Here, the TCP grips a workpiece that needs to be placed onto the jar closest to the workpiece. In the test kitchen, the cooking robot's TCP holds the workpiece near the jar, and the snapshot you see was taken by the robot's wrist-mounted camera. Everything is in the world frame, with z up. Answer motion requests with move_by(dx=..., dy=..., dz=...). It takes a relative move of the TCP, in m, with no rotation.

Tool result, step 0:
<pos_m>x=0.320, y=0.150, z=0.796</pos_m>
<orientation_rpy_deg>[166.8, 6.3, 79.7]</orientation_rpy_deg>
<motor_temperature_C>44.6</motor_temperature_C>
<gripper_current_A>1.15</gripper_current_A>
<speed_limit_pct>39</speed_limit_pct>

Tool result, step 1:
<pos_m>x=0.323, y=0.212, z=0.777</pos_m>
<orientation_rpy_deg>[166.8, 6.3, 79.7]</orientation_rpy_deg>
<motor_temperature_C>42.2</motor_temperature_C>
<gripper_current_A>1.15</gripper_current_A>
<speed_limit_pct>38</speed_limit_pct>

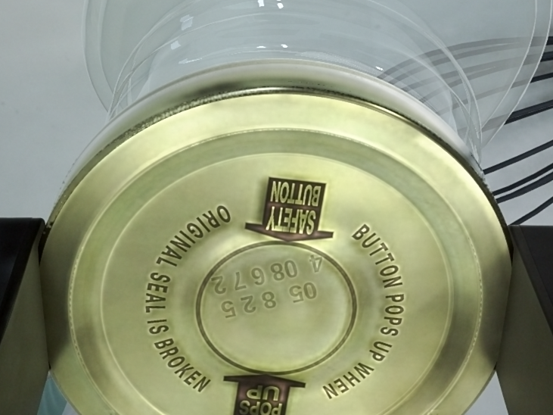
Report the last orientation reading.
[166.8, 6.3, 79.7]
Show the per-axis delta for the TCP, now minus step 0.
x=0.003, y=0.062, z=-0.019
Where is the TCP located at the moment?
x=0.323, y=0.212, z=0.777
